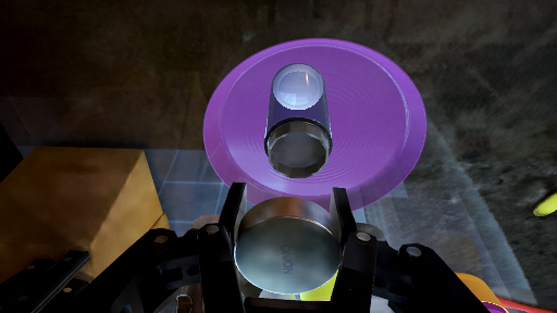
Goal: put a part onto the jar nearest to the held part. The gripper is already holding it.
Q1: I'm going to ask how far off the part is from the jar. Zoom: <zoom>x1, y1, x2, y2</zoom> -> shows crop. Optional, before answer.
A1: <zoom>150, 53, 410, 313</zoom>
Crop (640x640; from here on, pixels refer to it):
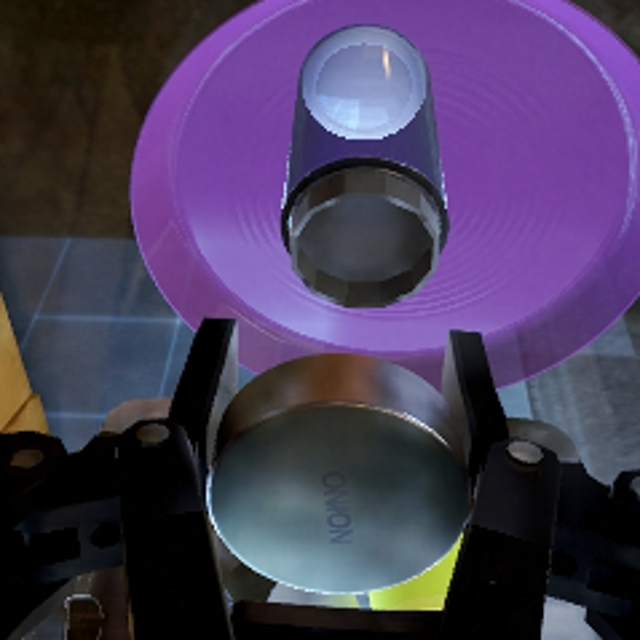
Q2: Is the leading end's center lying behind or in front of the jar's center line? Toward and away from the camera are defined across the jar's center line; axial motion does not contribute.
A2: In front
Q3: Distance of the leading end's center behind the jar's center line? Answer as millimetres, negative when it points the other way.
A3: -10.9
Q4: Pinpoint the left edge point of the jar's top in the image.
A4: (288, 252)
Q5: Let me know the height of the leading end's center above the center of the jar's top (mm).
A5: 68.6
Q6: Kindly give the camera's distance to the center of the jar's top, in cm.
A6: 20.7 cm
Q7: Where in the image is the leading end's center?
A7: (338, 453)
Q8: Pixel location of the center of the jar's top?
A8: (364, 254)
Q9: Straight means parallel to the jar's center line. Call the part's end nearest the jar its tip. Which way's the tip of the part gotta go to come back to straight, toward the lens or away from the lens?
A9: Toward
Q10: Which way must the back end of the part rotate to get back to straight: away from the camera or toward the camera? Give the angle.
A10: Away from the camera, 10.6°
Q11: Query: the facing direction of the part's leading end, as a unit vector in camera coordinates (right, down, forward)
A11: [0.04, -0.48, 0.88]
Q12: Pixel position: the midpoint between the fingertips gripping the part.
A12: (339, 357)
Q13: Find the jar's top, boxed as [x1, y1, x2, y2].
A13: [289, 193, 440, 308]
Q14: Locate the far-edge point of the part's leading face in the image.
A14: (338, 540)
